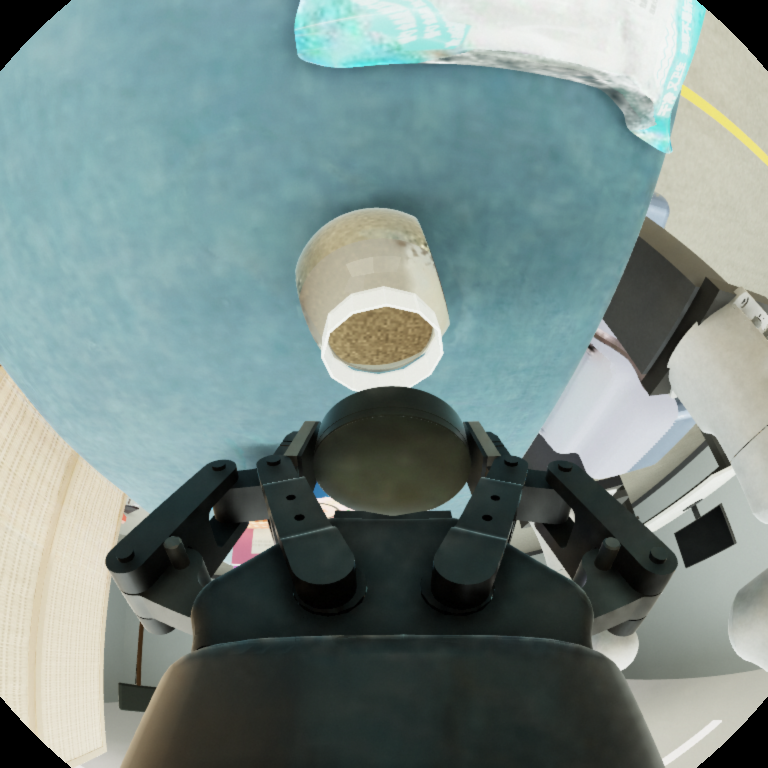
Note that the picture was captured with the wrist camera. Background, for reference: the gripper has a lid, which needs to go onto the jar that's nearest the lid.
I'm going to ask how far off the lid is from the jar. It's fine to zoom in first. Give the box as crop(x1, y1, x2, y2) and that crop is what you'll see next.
crop(210, 210, 520, 520)
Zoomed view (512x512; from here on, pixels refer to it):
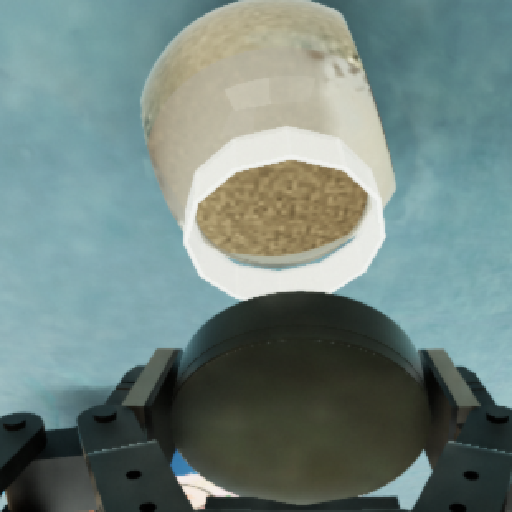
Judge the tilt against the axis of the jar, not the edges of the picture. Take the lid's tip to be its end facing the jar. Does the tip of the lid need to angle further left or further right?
Further left
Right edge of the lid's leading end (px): (421, 379)
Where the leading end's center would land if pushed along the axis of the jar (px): (287, 281)
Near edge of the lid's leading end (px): (291, 289)
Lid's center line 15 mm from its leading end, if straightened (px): (306, 438)
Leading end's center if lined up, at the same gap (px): (300, 350)
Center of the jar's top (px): (286, 239)
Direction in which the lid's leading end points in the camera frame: [0.02, -0.58, 0.81]
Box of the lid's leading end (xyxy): [179, 290, 422, 460]
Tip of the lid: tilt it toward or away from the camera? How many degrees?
Toward, 13°
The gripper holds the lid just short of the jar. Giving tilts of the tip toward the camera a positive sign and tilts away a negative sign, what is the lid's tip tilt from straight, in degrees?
-13°
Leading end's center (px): (300, 388)
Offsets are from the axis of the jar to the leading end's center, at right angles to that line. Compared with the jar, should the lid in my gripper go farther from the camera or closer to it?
It should go closer to the camera.
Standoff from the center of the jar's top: 38.7 mm
